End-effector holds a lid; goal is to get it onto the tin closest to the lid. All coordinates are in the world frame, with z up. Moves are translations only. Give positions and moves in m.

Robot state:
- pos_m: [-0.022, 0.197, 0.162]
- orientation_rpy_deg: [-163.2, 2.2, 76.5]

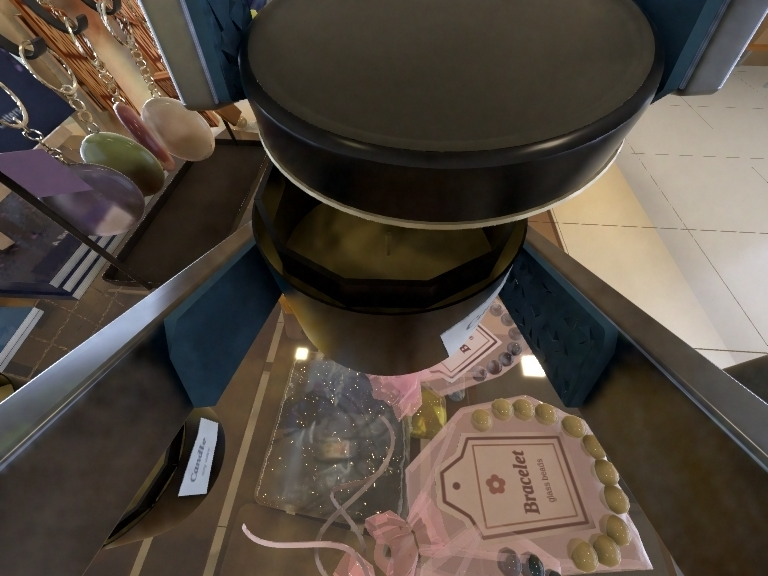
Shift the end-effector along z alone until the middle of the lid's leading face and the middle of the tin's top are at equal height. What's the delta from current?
[0.000, 0.000, -0.016]
